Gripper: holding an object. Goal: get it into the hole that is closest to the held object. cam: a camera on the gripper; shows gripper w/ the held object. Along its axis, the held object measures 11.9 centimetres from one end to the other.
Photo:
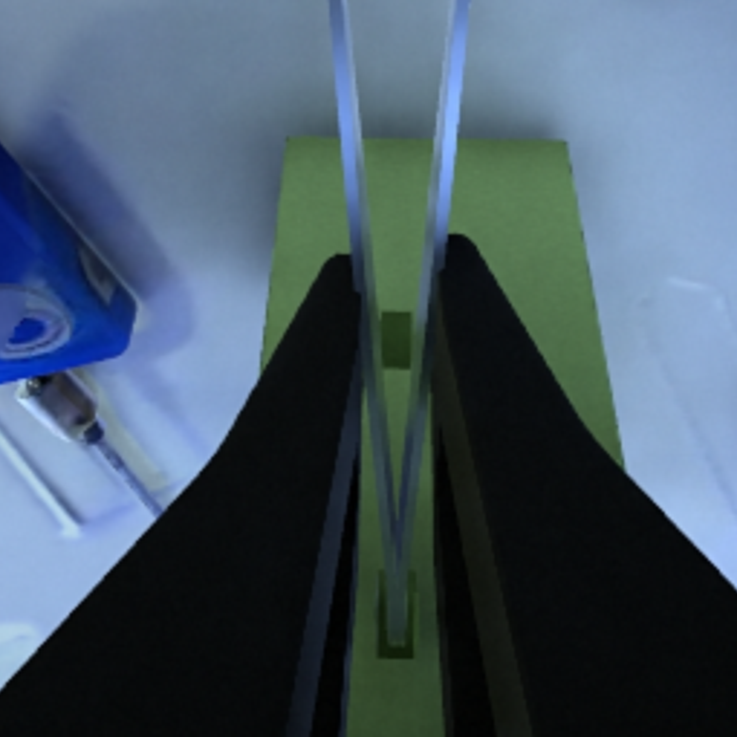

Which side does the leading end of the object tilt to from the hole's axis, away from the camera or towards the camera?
away
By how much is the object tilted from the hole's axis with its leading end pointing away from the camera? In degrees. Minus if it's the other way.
4
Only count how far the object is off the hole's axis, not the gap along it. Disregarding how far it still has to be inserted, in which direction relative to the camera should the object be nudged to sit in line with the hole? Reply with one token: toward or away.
away
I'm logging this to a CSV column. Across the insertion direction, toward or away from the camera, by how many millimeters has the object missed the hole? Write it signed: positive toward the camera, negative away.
2
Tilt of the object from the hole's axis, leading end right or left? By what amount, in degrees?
0°
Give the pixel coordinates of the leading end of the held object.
(396, 623)
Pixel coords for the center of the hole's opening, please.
(396, 613)
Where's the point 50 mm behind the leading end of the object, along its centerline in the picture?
(396, 373)
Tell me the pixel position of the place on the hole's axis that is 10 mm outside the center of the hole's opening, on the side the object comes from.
(397, 564)
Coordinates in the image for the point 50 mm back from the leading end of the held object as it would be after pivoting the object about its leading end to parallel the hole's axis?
(400, 338)
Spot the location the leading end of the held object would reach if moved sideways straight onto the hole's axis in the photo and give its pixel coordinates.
(396, 609)
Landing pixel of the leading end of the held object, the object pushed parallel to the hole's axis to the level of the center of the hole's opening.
(396, 627)
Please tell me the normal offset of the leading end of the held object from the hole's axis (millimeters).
2 mm
